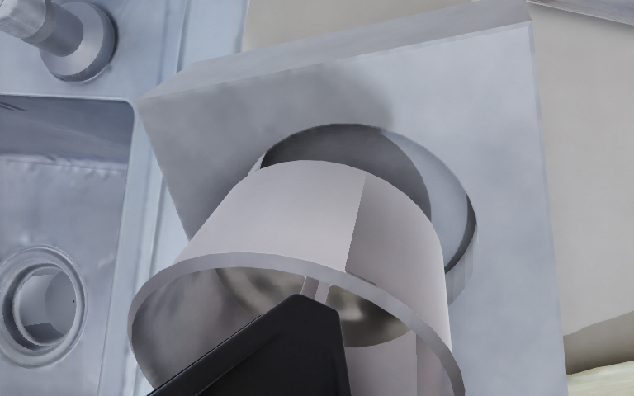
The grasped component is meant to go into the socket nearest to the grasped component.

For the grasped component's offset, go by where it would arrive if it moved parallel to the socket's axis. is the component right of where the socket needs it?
no
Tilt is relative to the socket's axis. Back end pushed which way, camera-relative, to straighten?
Toward the camera.
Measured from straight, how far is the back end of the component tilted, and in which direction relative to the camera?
10°, away from the camera
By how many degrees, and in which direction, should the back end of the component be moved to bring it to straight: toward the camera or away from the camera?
10°, toward the camera
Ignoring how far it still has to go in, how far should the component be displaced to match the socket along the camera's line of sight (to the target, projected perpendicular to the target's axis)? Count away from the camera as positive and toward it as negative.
-2 mm
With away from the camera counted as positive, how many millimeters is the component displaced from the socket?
2 mm
